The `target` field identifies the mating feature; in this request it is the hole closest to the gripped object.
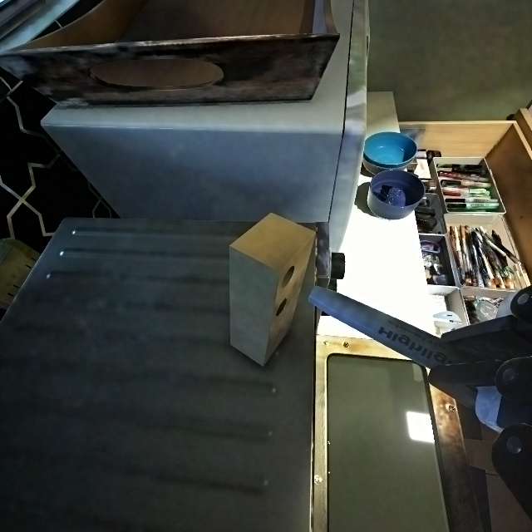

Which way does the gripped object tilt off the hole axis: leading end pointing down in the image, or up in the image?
Down

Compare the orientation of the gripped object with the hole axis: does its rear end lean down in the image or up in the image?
Up

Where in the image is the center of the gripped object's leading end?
(312,293)

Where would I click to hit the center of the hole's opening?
(288,277)

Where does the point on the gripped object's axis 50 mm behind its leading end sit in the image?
(411,342)

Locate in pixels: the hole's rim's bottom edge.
(282,288)

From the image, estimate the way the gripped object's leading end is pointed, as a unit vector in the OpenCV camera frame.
[-0.83, -0.41, 0.37]

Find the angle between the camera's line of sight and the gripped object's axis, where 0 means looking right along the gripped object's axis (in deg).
80°

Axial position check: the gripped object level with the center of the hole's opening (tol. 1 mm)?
No

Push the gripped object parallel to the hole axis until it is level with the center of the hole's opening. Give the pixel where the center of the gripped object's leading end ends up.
(286,279)

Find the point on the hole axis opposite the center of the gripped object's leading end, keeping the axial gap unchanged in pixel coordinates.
(313,290)

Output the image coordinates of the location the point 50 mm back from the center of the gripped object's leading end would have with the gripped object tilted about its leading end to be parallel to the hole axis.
(409,344)
